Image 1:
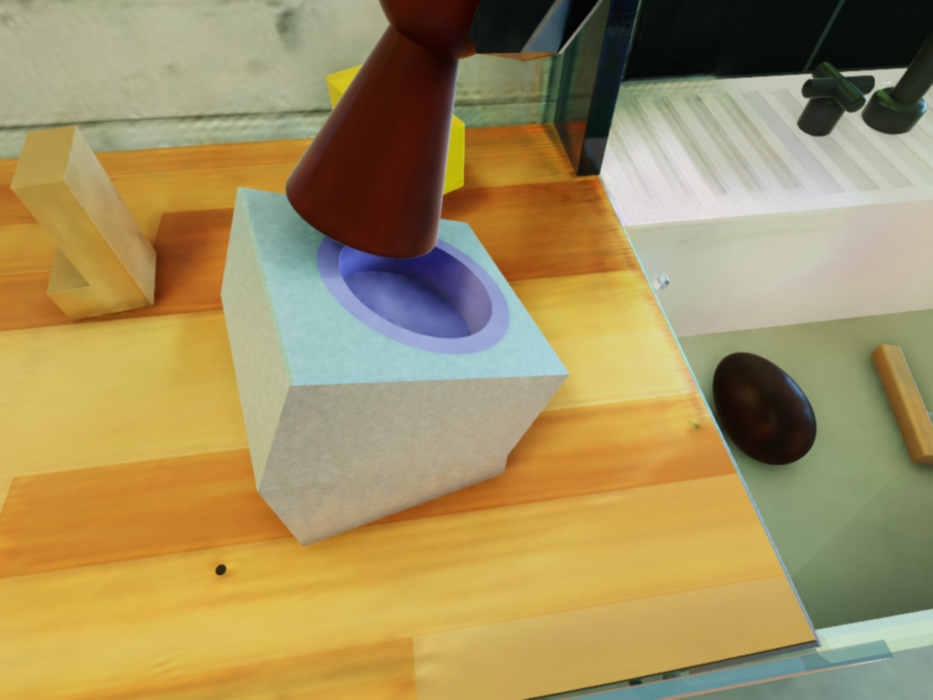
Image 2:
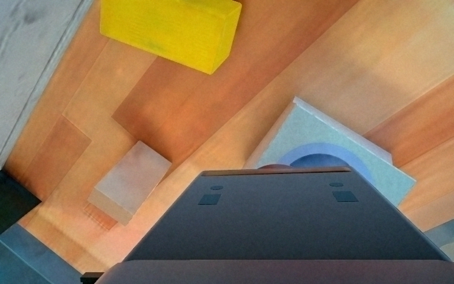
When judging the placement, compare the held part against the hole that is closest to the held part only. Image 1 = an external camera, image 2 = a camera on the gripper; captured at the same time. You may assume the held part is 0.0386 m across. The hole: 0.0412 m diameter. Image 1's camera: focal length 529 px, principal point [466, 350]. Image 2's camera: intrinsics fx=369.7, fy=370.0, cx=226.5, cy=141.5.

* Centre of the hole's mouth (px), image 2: [318, 196]
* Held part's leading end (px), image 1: [363, 214]
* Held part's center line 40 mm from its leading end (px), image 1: [422, 48]
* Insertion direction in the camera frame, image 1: [-0.40, 0.70, 0.60]
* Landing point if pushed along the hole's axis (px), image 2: [277, 200]
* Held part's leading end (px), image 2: [277, 204]
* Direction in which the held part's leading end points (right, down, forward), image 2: [0.13, -0.07, 0.99]
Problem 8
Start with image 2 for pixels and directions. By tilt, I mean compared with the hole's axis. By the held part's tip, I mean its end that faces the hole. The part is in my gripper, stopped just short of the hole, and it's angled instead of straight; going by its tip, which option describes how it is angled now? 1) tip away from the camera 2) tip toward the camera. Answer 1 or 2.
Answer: 1
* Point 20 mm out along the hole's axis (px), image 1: [448, 215]
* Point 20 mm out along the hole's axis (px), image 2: [324, 208]
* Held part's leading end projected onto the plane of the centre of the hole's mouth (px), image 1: [355, 240]
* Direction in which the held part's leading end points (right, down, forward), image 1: [-0.41, 0.72, 0.56]
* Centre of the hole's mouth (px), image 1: [419, 281]
